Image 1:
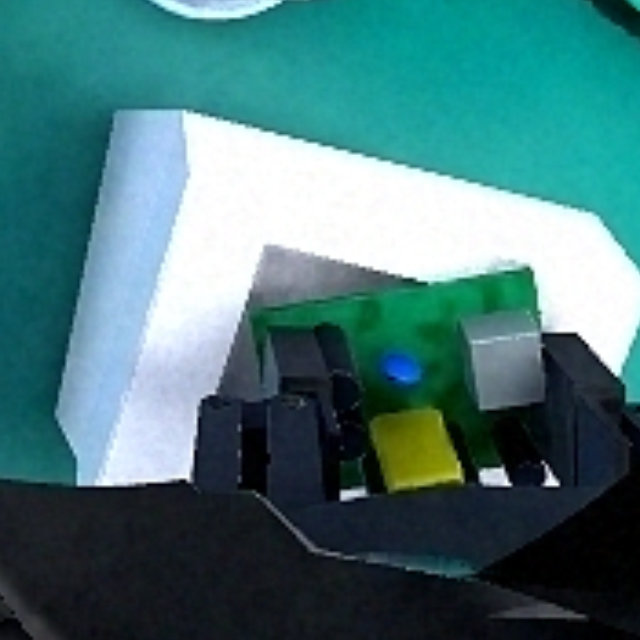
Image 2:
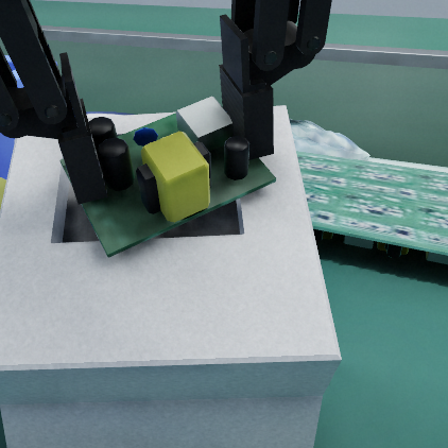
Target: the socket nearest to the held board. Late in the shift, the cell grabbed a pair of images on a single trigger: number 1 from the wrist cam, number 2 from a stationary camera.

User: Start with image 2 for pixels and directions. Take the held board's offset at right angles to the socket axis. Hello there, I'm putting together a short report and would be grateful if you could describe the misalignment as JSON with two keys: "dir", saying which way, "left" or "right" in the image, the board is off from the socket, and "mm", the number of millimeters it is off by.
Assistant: {"dir": "right", "mm": 5.0}
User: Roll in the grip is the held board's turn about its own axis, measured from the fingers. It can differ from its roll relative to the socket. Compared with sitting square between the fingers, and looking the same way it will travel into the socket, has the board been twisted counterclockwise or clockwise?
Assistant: counterclockwise
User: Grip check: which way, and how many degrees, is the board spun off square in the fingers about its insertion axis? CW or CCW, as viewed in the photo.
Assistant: CCW 11.4°
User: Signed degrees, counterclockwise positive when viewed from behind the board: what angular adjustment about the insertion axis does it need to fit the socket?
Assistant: -25.4
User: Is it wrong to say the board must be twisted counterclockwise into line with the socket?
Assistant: Yes
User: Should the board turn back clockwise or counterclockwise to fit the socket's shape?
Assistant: clockwise
